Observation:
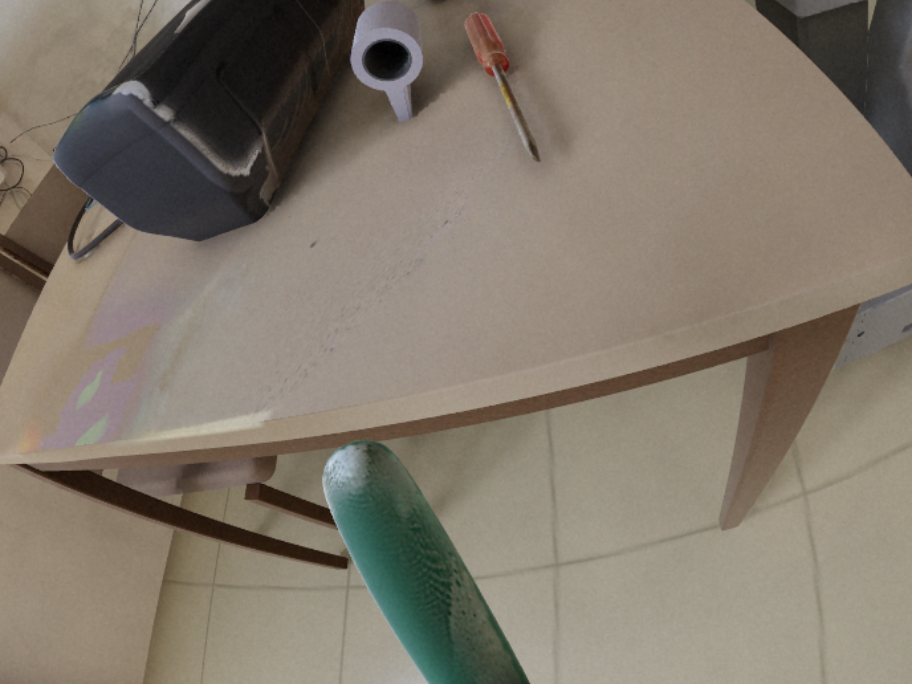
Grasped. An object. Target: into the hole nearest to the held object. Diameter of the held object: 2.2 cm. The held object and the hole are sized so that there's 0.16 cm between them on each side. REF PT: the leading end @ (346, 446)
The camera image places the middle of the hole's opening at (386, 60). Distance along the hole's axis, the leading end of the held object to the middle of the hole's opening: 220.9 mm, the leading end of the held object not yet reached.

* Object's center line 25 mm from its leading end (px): (393, 533)
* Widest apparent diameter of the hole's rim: 45 px
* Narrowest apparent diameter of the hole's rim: 38 px
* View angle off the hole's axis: 25°
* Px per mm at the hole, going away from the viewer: 1.5
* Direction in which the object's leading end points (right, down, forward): [-0.47, -0.69, 0.55]
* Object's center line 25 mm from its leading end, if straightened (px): (342, 544)
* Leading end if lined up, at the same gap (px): (374, 455)
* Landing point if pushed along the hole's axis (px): (375, 50)
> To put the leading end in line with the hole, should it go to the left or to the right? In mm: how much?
Right, 7.0 mm
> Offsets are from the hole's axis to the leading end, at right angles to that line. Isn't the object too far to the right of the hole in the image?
No
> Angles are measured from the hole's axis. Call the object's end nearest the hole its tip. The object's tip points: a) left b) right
a
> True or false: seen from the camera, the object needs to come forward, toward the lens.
False
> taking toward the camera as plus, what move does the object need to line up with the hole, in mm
-5.8 mm
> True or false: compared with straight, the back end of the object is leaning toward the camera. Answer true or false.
true
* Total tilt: 28°
